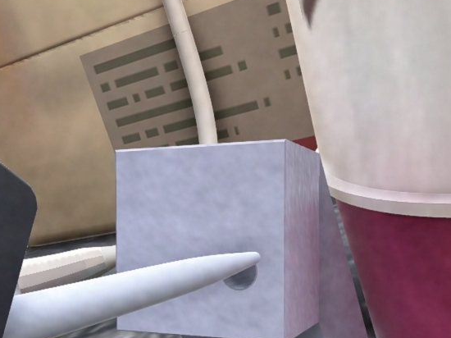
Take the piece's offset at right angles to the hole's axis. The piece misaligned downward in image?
No
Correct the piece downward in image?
Yes
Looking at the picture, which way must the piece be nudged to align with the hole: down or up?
Down
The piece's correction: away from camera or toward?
Away from the camera.
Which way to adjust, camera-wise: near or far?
Far.
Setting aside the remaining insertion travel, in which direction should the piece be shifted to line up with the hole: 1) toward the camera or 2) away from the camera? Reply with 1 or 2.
2
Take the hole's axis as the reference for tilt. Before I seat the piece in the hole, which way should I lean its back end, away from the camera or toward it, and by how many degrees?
Toward the camera, by 8 degrees.
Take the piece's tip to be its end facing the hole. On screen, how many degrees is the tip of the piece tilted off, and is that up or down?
2°, up
